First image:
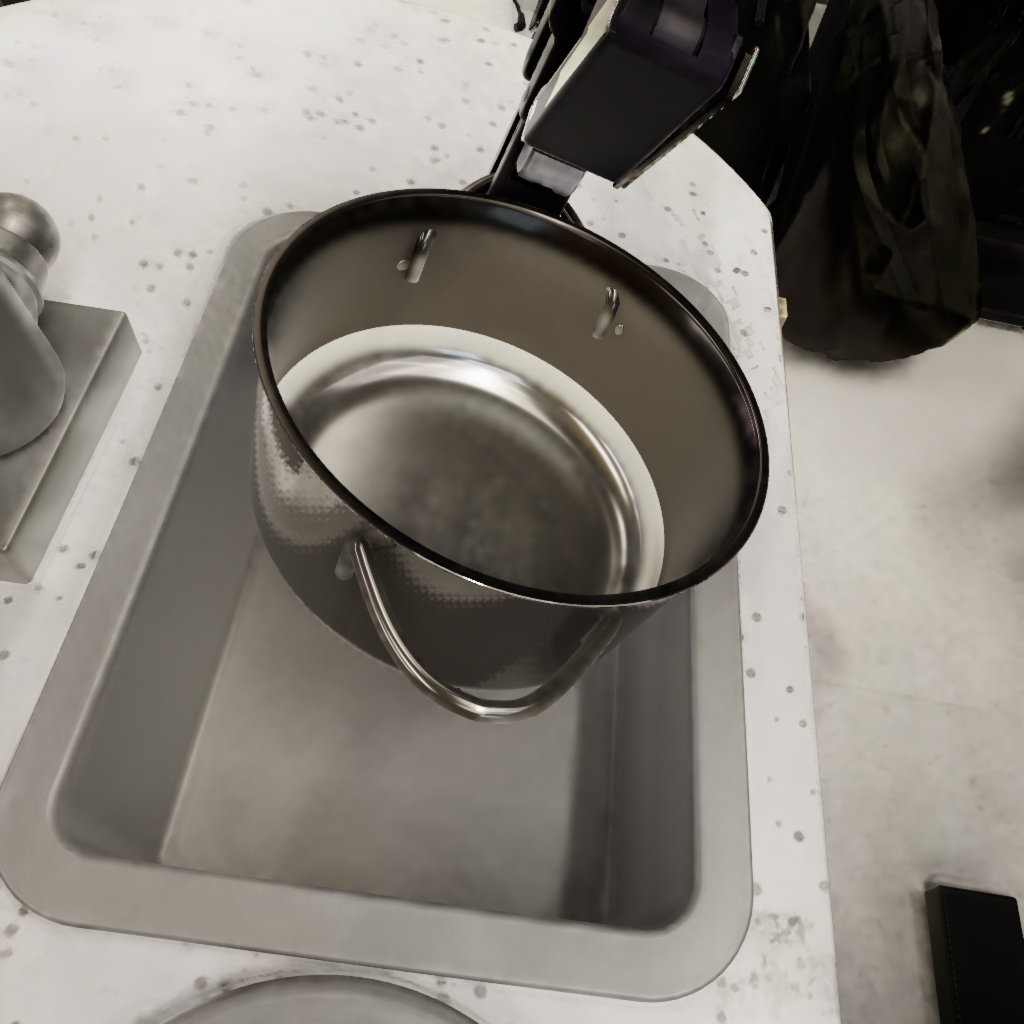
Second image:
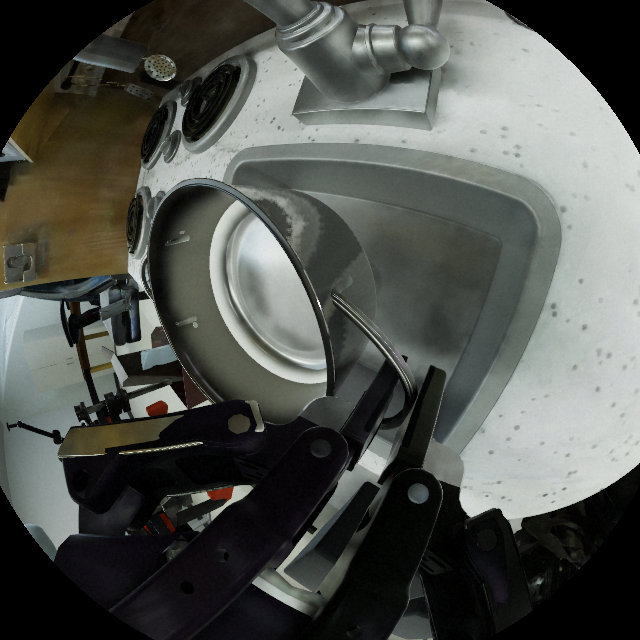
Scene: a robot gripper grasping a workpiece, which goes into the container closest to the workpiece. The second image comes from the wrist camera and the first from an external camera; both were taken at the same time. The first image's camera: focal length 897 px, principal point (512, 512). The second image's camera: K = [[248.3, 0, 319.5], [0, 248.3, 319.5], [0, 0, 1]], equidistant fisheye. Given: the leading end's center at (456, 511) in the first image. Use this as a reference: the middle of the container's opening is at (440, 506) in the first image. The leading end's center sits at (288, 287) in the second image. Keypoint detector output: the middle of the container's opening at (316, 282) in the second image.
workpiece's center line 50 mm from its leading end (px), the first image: (515, 397)
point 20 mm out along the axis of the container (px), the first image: (443, 468)
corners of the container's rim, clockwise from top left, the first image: (276, 228), (691, 294), (695, 940), (34, 850)
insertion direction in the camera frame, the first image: [-0.11, 0.55, 0.83]
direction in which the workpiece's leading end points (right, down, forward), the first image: [-0.34, 0.56, 0.75]
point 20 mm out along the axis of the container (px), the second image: (296, 284)
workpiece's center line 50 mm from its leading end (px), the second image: (224, 320)
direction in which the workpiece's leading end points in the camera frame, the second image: [0.52, -0.40, 0.75]
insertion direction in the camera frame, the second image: [0.55, -0.16, 0.82]
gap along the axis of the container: 13.7 mm
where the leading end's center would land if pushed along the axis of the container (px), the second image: (301, 286)
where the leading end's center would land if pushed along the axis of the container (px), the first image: (453, 536)
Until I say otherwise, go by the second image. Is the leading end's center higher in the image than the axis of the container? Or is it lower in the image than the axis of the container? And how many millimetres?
lower, 1.4 mm
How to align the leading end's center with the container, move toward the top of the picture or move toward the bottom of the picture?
up
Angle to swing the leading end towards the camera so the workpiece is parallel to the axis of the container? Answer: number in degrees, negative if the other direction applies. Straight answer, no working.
-1
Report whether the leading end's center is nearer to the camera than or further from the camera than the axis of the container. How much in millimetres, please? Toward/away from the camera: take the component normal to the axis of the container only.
further, 11.4 mm
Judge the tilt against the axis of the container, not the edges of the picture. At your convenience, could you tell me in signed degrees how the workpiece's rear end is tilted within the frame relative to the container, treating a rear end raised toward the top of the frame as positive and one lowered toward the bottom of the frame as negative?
-14°
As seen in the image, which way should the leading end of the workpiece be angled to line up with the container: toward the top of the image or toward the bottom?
bottom
